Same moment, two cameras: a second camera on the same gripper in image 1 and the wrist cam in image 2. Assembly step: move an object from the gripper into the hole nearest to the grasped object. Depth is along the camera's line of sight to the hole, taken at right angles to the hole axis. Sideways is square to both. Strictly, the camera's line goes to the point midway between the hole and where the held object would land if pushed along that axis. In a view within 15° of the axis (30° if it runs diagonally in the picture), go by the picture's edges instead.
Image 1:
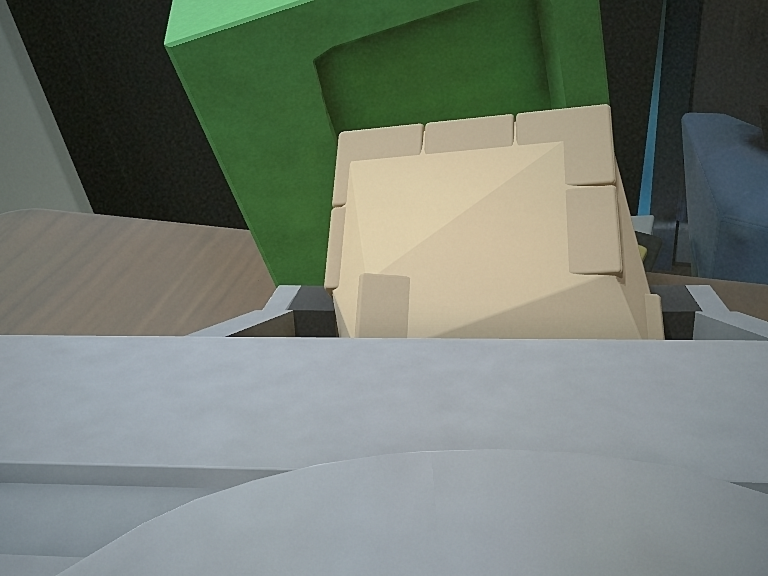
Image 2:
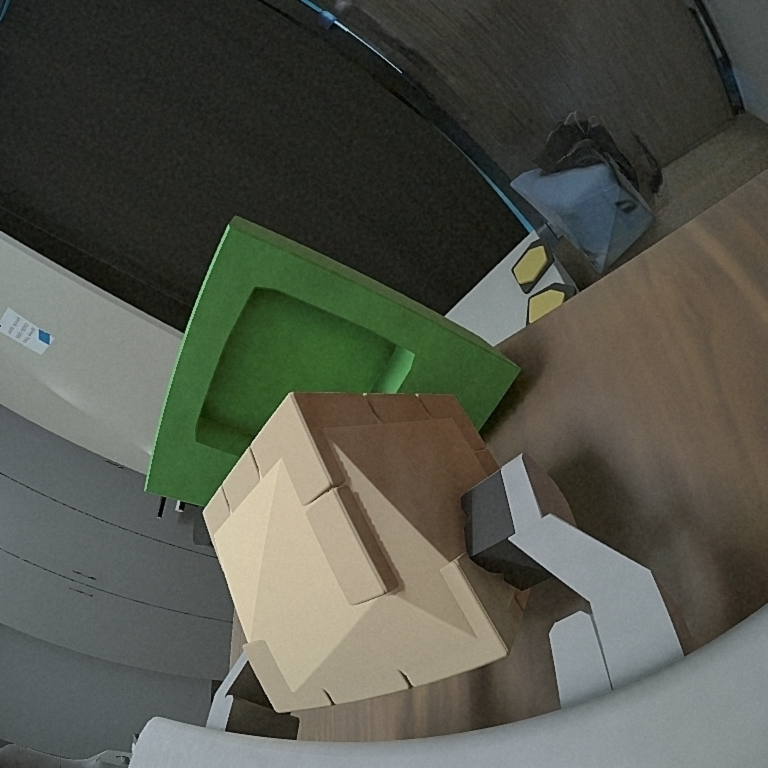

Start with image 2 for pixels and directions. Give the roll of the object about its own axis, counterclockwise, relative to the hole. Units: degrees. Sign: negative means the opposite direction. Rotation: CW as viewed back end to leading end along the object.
0
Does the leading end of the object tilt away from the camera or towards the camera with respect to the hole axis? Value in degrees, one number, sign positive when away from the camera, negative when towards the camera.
-29
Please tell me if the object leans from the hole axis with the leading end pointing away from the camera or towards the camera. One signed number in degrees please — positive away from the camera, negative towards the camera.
-29
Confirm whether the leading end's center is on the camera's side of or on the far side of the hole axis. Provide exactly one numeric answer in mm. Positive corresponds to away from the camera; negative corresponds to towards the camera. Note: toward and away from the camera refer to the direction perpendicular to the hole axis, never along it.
0
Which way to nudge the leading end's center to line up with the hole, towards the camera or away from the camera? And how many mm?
0 mm
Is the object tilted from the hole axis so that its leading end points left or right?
Left
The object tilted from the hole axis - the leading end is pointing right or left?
Left
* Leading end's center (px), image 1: (486, 189)
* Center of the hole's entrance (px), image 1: (452, 126)
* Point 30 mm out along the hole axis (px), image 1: (479, 185)
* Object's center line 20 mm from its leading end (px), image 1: (486, 267)
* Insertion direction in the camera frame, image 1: [-0.14, -0.60, 0.79]
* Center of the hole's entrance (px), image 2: (302, 398)
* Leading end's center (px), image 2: (326, 454)
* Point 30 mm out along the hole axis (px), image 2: (318, 458)
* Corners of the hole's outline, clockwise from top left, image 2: (252, 279), (420, 352), (341, 481), (190, 443)
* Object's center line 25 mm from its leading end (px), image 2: (368, 540)
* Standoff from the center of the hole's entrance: 29 mm
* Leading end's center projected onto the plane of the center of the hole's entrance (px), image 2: (309, 396)
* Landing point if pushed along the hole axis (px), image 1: (459, 131)
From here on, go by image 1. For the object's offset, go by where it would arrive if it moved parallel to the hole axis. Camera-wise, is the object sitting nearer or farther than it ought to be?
farther
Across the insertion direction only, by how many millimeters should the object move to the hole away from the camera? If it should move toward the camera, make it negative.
-2 mm
